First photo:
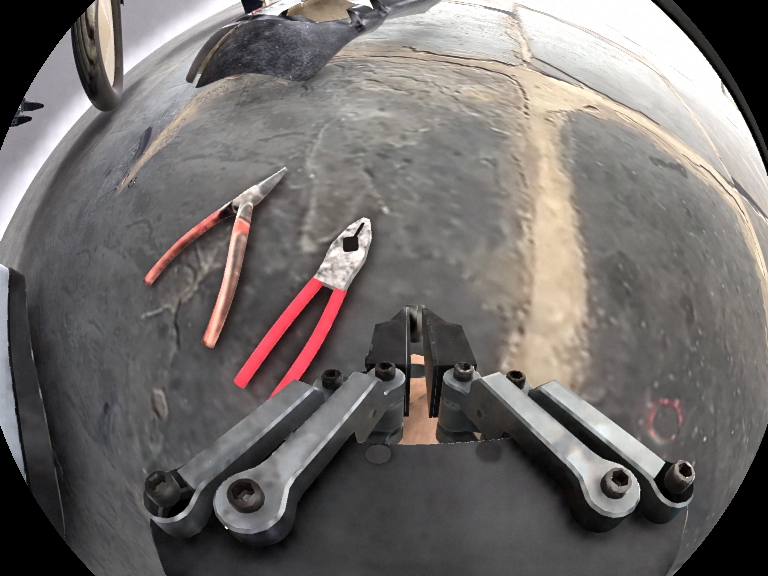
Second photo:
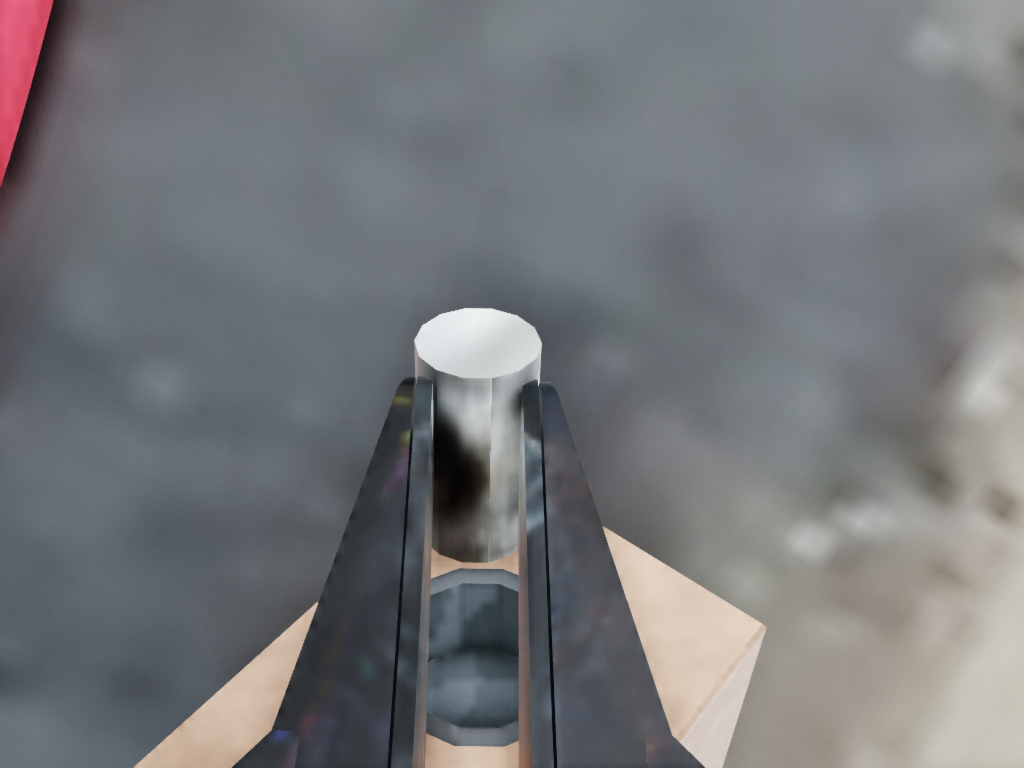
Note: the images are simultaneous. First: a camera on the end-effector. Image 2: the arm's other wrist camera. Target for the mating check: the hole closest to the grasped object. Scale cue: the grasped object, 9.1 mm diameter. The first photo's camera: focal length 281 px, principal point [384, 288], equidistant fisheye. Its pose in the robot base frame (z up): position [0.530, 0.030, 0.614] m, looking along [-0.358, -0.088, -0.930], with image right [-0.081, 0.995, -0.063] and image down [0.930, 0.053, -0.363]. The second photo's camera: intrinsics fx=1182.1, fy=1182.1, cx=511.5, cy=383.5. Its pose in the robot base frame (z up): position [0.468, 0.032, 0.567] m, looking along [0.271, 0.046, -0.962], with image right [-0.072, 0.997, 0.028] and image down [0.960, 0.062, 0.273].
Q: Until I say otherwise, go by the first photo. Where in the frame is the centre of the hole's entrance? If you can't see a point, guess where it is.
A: [415, 370]

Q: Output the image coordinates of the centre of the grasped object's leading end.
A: [414, 341]

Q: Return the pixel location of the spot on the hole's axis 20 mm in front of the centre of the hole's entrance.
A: [416, 332]

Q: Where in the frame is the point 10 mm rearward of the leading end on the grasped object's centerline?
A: [414, 320]

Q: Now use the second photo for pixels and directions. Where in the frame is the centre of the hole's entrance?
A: [480, 652]

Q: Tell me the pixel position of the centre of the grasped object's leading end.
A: [475, 523]

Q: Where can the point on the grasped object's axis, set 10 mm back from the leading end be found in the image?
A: [477, 425]

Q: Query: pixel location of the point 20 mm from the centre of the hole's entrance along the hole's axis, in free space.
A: [483, 505]

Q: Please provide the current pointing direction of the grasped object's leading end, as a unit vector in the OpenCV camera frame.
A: [-0.03, 0.81, 0.59]

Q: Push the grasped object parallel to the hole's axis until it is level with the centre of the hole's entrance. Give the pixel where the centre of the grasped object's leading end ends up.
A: [474, 627]

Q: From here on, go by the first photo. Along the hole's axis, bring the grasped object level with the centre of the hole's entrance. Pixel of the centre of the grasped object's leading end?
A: [413, 368]

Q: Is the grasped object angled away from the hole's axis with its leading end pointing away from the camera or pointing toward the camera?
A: Toward

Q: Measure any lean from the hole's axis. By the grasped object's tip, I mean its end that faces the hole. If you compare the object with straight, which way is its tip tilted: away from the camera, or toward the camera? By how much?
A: Toward the camera, 8.5 degrees

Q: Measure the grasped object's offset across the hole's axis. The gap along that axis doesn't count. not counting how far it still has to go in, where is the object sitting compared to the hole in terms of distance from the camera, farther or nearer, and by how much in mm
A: farther, 2.5 mm

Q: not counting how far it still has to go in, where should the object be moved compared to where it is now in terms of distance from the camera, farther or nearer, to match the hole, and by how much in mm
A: nearer, 2.5 mm

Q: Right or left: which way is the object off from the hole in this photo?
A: It's off to the left.

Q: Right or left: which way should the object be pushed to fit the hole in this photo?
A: It should be pushed to the right.
